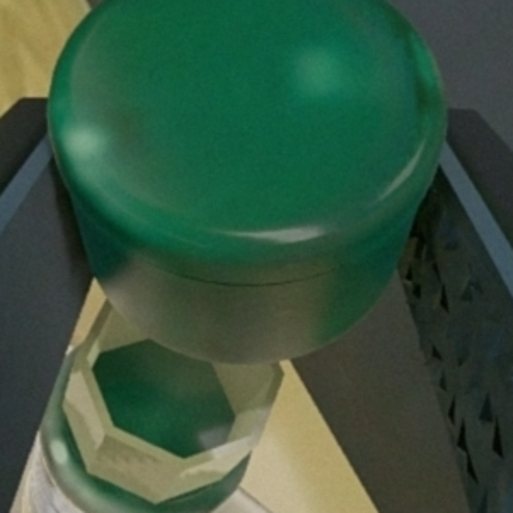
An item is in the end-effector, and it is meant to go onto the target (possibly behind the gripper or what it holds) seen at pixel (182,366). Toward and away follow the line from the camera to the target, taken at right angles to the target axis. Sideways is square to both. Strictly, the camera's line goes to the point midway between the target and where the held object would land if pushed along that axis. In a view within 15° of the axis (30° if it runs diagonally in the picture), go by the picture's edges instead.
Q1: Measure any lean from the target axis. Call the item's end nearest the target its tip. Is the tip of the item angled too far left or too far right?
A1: Too far right

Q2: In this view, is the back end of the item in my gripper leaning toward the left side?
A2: Yes

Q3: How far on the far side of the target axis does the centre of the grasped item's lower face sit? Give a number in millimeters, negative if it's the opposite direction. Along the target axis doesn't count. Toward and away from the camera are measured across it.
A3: 4.8

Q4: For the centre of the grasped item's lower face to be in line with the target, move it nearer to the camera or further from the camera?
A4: nearer

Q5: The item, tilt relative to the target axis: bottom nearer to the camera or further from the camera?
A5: further

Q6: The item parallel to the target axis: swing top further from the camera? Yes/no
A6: yes
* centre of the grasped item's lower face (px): [243, 217]
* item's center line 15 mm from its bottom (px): [246, 133]
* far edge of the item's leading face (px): [302, 105]
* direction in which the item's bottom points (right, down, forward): [-0.03, 0.49, 0.87]
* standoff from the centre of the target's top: 30.0 mm
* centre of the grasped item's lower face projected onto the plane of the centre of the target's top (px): [183, 331]
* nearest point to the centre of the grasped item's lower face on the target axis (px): [244, 260]
